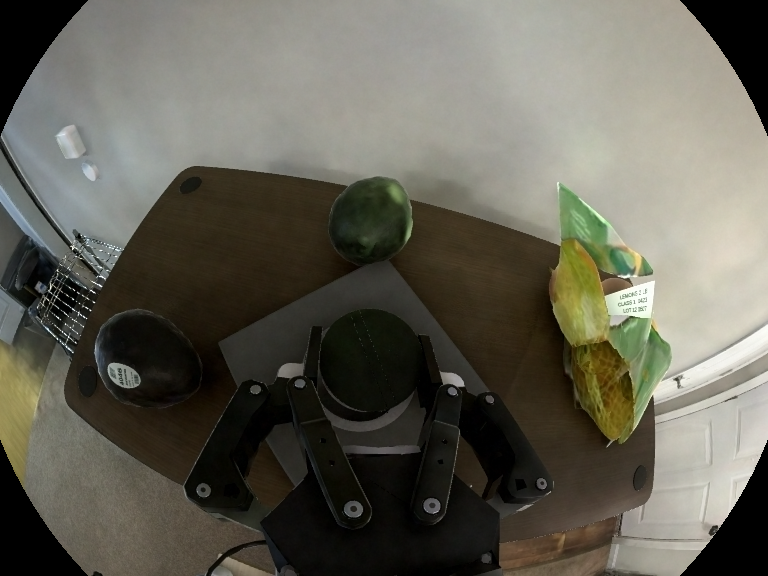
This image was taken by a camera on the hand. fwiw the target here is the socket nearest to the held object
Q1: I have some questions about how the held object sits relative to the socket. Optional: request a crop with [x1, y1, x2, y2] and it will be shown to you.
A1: [280, 270, 500, 490]
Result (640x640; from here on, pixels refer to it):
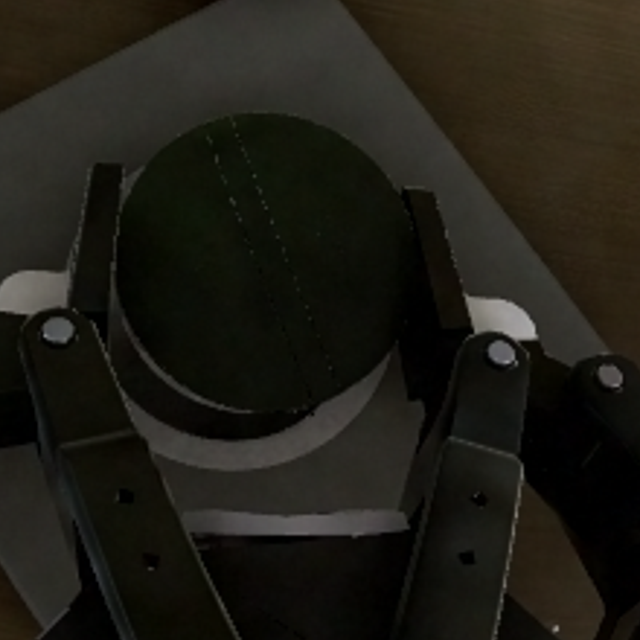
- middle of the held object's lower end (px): (253, 276)
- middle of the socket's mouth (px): (230, 301)
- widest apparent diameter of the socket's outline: 279 px
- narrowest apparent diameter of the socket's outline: 268 px
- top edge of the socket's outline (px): (234, 171)
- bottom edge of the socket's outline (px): (227, 441)
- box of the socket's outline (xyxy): [90, 171, 368, 441]
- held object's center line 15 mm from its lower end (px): (264, 263)
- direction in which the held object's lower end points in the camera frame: [-0.19, 0.42, 0.89]
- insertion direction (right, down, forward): [-0.14, 0.48, 0.87]

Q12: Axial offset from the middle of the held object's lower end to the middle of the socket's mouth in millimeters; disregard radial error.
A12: Hard to tell from nearly end-on: probably 0 to 10 mm. A look from the side would settle it.
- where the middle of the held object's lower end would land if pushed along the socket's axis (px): (250, 282)

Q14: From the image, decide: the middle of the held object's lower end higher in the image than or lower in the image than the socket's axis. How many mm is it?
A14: higher, 4.3 mm

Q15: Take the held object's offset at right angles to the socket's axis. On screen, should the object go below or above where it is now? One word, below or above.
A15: below

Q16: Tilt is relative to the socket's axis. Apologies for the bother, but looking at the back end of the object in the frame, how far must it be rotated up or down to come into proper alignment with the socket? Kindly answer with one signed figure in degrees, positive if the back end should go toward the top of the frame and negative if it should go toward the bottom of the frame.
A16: +4°

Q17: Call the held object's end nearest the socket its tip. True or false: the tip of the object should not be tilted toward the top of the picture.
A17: True
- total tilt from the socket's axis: 5 deg
